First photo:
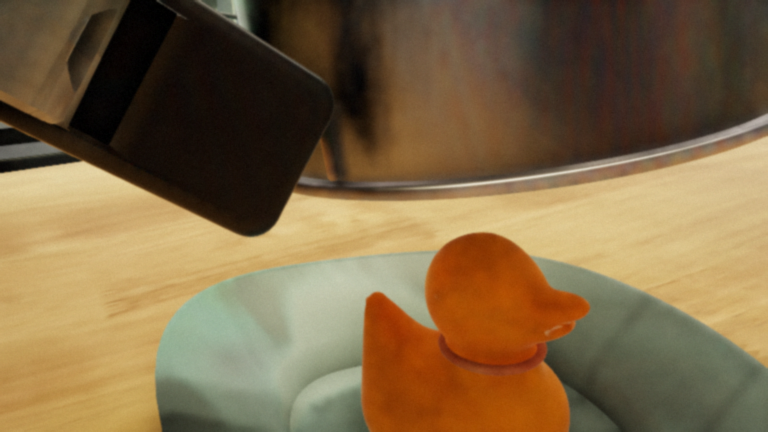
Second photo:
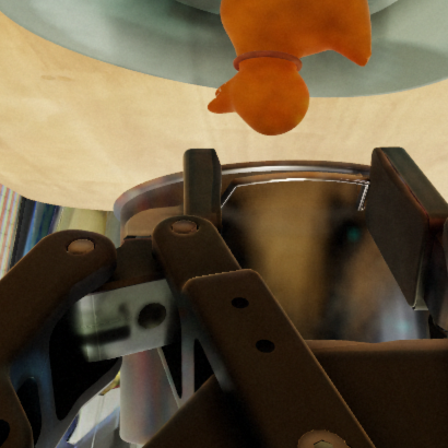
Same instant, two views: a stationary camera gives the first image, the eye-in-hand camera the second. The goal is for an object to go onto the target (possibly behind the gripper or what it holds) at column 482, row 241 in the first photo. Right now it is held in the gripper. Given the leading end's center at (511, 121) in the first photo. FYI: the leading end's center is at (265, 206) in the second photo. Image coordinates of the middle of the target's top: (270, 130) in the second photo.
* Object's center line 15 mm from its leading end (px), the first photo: (501, 40)
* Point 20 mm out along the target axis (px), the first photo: (485, 142)
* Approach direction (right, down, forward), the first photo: [0.03, 0.94, 0.35]
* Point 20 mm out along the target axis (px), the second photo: (266, 193)
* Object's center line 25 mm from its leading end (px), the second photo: (269, 285)
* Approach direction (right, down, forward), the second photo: [0.09, -0.98, 0.20]
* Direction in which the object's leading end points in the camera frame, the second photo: [-0.02, -0.95, 0.31]
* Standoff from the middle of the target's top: 0.0230 m
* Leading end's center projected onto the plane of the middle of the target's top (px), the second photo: (269, 135)
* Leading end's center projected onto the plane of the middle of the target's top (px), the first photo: (506, 234)
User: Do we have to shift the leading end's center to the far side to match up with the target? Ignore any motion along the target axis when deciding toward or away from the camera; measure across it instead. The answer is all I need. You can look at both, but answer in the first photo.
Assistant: No
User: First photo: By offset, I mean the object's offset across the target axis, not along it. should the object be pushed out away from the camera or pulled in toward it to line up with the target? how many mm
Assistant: pulled in toward the camera, 4.1 mm
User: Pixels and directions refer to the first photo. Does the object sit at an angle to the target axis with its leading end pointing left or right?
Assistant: Right
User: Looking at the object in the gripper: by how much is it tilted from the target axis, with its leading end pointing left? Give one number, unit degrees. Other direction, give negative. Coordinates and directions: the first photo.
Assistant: -9
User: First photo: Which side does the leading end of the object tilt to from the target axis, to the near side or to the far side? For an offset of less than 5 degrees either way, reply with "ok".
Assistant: ok
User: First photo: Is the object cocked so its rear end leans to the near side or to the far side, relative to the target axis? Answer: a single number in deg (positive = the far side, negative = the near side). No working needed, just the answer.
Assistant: 1
